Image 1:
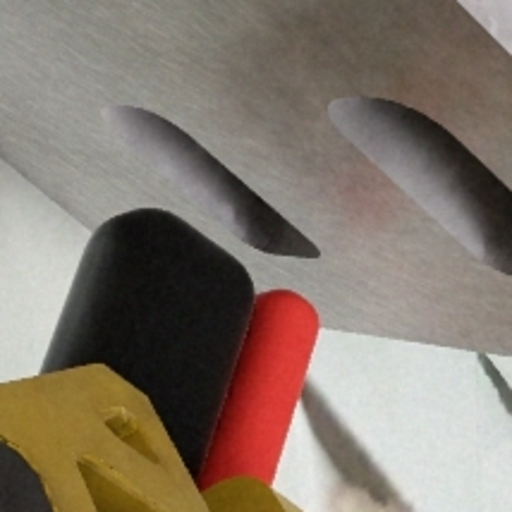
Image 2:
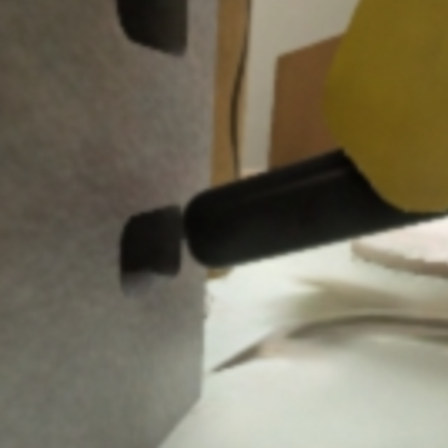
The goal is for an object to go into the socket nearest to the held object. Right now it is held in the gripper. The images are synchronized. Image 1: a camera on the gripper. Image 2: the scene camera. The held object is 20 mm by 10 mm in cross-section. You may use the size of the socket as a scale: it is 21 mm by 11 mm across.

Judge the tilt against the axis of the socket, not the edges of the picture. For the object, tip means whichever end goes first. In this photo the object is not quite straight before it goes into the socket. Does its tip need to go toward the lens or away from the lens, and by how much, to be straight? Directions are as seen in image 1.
Toward the lens, 13°

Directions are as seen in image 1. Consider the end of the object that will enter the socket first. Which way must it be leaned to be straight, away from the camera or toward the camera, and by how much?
Toward the camera, 13°

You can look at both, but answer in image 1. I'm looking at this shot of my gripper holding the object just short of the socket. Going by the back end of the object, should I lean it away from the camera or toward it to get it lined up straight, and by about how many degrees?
Away from the camera, 13°

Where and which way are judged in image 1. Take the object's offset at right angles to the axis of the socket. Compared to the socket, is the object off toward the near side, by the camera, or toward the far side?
Toward the near side, 0.9 mm.

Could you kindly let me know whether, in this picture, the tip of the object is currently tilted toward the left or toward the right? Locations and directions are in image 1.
The tip is tilted toward the left.

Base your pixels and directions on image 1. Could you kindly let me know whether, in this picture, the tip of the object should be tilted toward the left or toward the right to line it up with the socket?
The tip should be tilted toward the right.

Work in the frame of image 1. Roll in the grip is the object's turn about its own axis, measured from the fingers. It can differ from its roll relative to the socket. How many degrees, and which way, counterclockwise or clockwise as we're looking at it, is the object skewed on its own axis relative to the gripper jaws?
5 degrees counterclockwise

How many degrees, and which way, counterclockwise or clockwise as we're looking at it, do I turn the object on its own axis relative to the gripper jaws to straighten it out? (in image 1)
5 degrees clockwise

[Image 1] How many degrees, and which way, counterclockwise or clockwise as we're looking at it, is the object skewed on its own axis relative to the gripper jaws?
5 degrees counterclockwise

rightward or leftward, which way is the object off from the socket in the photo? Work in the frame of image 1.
rightward

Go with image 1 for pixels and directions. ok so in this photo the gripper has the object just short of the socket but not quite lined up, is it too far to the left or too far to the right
too far to the right
